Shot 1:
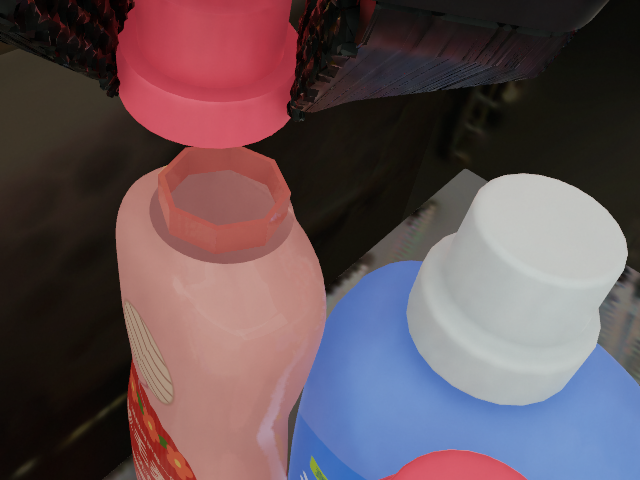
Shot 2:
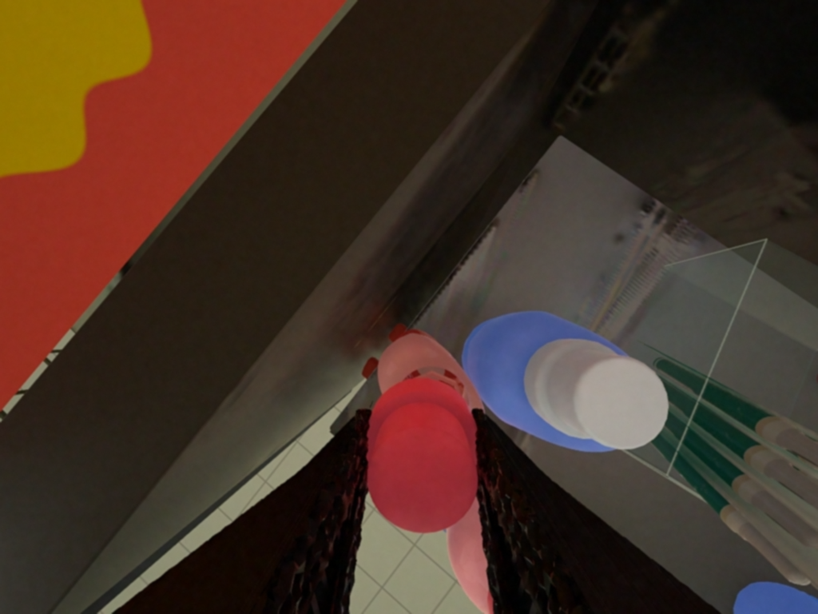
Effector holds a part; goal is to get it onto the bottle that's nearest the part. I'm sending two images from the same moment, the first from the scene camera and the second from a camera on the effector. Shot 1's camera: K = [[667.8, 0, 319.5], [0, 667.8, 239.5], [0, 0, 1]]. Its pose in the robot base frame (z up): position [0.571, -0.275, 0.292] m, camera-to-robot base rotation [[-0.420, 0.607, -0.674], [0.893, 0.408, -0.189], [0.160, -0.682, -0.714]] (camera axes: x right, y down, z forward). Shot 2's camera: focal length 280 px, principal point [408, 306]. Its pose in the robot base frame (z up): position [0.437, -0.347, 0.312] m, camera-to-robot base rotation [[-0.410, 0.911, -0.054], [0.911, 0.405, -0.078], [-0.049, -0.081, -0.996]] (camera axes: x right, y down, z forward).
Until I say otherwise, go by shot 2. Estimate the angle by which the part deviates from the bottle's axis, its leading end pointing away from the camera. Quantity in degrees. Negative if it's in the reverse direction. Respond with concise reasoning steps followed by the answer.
If it were straight, the part would be seen about 19° from end-on
It's seen about 26° from end-on
Its rear end leans 26 - 19 = 7° away from the camera, so its leading end points toward the camera
So: -7
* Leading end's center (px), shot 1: [210, 83]
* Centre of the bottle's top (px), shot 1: [224, 183]
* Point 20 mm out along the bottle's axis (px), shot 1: [230, 113]
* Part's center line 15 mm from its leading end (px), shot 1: [213, 21]
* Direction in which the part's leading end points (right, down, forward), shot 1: [-0.17, 0.59, 0.79]
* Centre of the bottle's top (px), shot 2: [432, 408]
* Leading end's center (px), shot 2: [421, 430]
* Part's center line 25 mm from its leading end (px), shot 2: [422, 477]
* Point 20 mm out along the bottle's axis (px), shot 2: [434, 424]
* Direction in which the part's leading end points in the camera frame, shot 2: [0.04, -0.04, 1.00]
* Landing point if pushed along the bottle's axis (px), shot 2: [421, 408]
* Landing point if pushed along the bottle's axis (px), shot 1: [205, 180]
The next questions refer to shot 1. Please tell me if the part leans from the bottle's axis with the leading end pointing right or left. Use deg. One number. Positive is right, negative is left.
0
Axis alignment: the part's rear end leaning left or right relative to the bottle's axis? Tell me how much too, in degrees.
0 degrees
